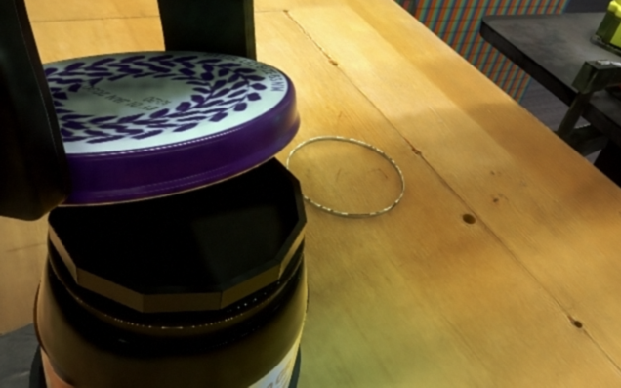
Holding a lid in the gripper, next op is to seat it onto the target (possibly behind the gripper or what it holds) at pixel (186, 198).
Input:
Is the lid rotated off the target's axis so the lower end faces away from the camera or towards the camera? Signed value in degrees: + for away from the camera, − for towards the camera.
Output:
-16
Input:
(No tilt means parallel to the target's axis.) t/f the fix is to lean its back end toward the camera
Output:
true
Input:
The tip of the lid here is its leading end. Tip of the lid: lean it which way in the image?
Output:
Left
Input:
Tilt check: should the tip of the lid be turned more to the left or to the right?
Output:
left
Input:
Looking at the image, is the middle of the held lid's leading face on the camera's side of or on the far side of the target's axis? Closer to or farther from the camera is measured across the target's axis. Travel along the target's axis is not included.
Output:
camera's side
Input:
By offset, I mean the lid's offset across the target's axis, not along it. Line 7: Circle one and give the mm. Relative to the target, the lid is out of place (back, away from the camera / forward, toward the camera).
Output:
Forward, toward the camera, 5.3 mm
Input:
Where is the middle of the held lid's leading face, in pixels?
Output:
(136, 127)
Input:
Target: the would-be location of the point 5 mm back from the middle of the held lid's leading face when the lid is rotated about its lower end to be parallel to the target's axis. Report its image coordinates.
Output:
(136, 107)
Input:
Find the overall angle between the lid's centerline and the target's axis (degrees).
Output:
18
